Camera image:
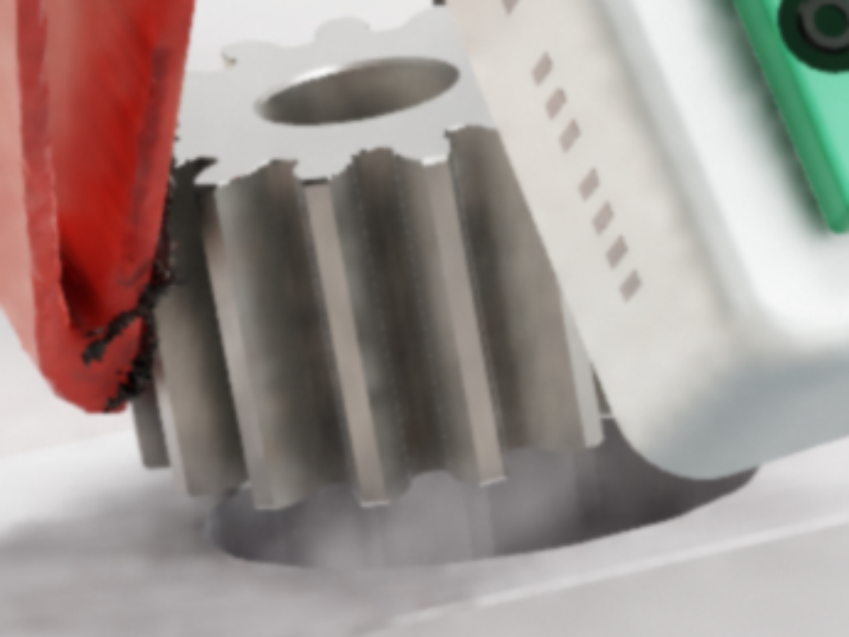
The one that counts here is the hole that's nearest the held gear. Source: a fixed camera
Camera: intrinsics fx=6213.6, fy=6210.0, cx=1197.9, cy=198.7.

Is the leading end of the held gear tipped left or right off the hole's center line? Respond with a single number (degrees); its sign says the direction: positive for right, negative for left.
+2.5
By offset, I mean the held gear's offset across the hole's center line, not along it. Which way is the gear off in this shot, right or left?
It's off to the left.
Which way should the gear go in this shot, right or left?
It should go right.
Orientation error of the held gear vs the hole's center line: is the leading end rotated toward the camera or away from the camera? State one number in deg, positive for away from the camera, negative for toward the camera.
+6.7
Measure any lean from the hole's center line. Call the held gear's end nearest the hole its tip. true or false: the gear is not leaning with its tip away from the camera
false
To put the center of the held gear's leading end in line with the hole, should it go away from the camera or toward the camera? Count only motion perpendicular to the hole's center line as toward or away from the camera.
Toward
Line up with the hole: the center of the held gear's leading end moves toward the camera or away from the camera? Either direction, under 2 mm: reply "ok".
Toward
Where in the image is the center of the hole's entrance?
(484, 490)
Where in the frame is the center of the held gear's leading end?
(413, 404)
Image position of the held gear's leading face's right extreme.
(685, 356)
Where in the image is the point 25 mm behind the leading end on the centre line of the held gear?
(357, 96)
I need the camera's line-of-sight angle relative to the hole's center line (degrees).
76.5°
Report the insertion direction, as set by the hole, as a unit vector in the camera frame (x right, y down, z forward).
[0.10, 0.97, 0.20]
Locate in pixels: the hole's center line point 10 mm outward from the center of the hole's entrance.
(467, 362)
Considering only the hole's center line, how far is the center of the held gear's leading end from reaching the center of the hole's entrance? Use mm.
5.9 mm
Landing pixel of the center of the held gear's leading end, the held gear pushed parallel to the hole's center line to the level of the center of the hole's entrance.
(423, 479)
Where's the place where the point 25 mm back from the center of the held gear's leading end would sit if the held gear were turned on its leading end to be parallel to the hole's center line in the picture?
(370, 86)
